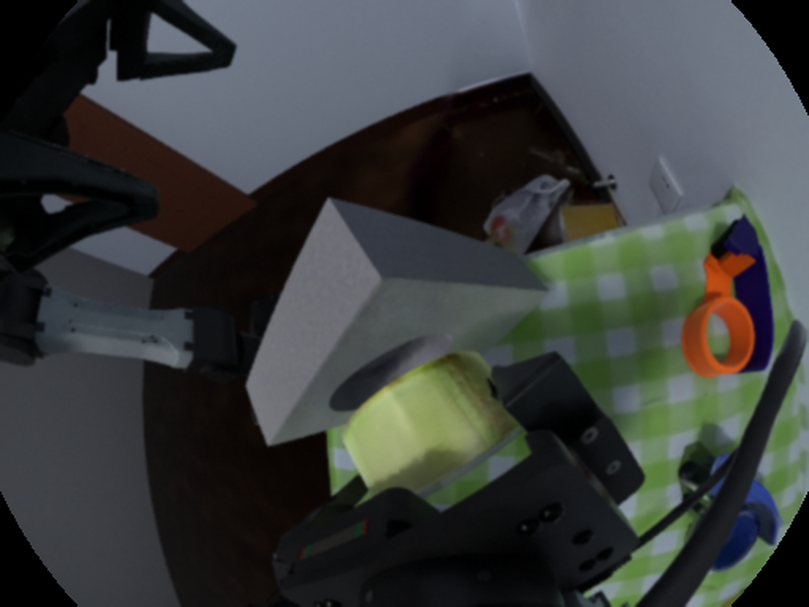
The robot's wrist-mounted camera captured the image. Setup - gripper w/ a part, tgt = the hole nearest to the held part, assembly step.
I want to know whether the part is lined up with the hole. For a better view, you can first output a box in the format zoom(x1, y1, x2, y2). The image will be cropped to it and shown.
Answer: zoom(170, 180, 510, 520)
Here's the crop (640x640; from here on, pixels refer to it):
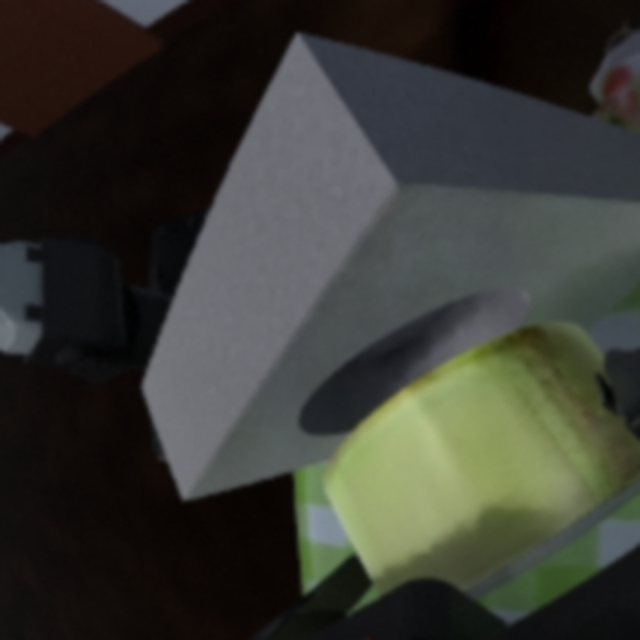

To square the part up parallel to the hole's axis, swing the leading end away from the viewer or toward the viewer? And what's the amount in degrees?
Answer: 8° toward
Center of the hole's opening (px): (418, 369)
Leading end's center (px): (462, 422)
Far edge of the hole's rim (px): (435, 395)
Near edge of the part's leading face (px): (431, 369)
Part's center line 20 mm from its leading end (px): (500, 481)
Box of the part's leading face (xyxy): [322, 320, 585, 499]
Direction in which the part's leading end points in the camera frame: [-0.49, -0.66, 0.57]
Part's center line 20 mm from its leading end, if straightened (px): (500, 482)
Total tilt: 8°
